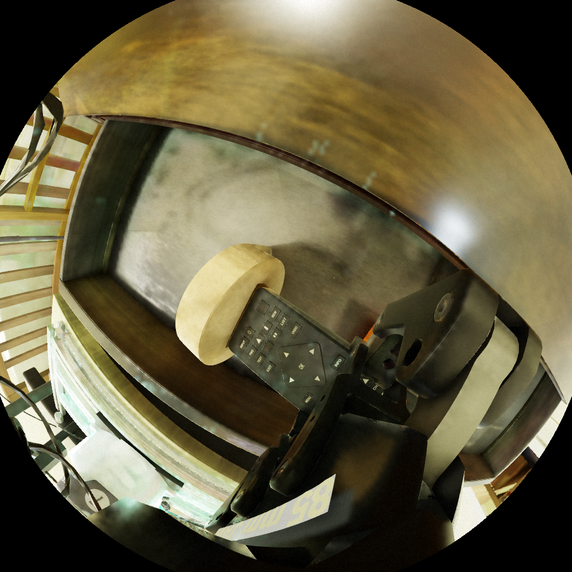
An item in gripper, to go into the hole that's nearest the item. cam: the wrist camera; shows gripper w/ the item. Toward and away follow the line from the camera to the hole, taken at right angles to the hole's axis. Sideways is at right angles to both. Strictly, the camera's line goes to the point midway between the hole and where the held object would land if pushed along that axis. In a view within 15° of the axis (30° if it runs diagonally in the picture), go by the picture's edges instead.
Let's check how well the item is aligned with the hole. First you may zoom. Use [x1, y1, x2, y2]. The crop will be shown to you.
[210, 260, 390, 440]
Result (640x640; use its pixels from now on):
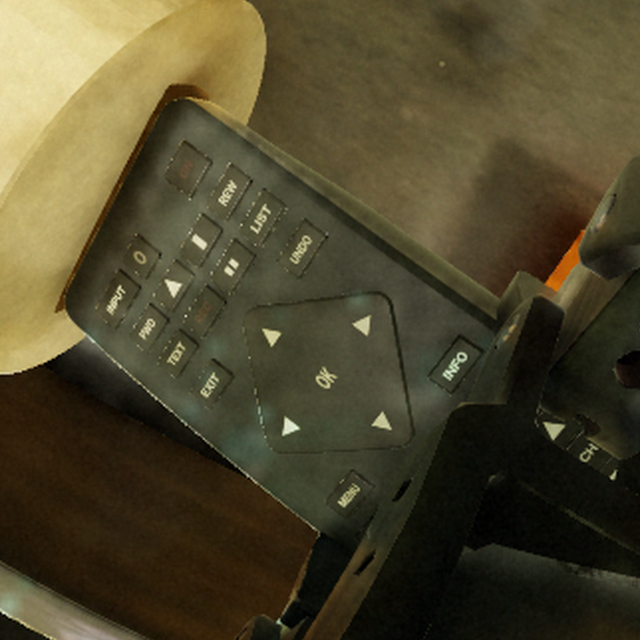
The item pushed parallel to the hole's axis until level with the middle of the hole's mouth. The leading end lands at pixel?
[130, 196]
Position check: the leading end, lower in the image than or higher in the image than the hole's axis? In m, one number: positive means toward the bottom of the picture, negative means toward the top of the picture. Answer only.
-0.0003
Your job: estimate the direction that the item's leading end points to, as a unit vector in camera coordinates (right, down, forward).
[-0.77, -0.53, 0.37]
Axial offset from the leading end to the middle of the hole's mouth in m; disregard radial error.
0.0012 m
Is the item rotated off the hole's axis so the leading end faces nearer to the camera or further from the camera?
Further
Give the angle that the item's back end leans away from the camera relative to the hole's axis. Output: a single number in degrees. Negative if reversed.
-5
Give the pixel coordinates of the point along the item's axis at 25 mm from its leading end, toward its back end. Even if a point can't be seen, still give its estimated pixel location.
[227, 276]
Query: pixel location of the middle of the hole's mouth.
[132, 200]
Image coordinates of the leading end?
[134, 199]
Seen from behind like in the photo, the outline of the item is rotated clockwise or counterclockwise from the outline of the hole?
clockwise
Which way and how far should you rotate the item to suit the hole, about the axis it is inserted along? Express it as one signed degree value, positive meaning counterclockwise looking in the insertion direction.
+2°
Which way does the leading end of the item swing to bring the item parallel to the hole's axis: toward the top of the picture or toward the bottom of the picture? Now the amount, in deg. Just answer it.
3° down
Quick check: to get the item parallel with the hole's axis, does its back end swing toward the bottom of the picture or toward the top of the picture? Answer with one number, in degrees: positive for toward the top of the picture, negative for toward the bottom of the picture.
3
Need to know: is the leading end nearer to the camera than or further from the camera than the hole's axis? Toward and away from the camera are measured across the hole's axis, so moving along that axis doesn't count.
Nearer
